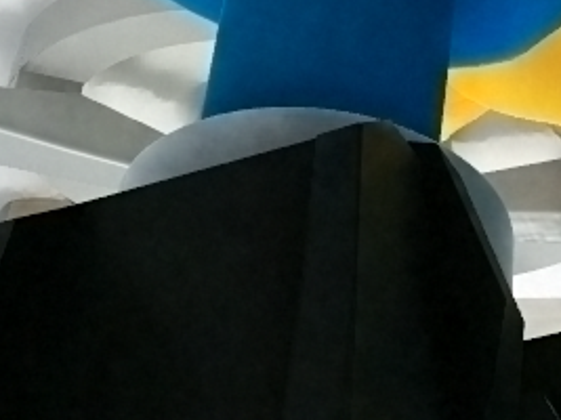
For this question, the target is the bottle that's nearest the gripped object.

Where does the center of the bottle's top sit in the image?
(318, 147)
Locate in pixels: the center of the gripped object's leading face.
(314, 224)
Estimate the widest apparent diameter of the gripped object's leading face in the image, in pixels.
399
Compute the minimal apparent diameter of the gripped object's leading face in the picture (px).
224
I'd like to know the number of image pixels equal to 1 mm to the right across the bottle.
15.7
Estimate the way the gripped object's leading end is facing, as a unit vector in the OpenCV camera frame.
[0.07, -0.72, 0.69]
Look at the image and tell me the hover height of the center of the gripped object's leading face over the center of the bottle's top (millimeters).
5
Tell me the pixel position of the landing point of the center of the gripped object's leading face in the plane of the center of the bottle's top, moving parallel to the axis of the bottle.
(325, 148)
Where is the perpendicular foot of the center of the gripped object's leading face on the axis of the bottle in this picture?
(307, 223)
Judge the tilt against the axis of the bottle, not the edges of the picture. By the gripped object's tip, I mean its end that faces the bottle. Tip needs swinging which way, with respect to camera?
Toward the camera.
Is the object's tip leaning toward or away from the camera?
It's leaning away from the camera.
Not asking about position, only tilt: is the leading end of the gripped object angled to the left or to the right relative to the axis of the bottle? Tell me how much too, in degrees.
1° left
